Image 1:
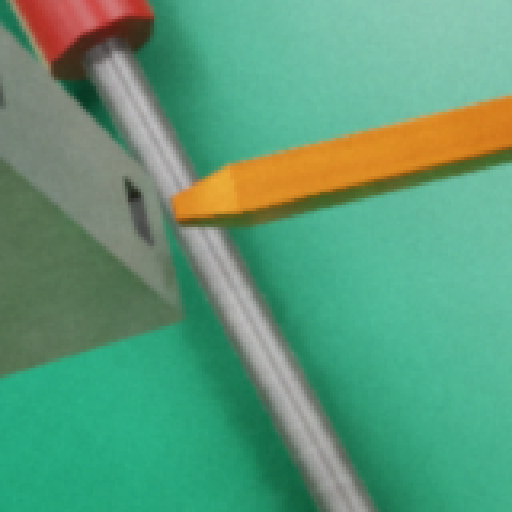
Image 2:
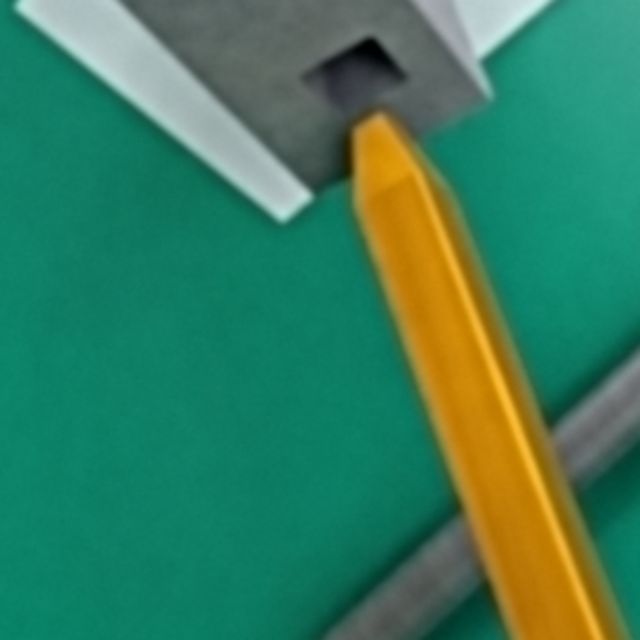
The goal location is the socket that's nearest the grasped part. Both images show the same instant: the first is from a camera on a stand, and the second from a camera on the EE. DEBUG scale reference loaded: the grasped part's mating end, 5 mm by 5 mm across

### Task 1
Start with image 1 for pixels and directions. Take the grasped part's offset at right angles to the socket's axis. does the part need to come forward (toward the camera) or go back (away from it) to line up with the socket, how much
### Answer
forward, 1.8 mm

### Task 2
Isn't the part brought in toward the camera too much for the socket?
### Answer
No

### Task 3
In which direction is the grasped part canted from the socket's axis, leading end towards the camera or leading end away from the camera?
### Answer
Towards

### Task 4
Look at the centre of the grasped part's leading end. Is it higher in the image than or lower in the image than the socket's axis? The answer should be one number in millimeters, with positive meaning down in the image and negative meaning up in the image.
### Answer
1.0

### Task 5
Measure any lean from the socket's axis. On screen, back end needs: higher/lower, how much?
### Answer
Higher, 4°

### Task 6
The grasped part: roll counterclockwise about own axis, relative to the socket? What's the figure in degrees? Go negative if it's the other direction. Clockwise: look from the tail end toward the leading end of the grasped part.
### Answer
5

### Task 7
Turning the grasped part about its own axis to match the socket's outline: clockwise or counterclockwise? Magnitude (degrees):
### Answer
5° clockwise
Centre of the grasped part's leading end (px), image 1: [174, 212]
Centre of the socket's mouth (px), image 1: [138, 212]
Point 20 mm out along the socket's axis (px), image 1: [345, 146]
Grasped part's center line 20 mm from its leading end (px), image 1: [385, 160]
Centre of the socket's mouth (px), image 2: [354, 77]
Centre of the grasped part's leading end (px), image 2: [374, 124]
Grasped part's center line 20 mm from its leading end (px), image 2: [475, 390]
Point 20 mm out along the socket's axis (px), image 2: [437, 319]
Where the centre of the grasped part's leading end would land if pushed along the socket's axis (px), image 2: [364, 94]
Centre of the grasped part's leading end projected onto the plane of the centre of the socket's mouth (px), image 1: [146, 221]
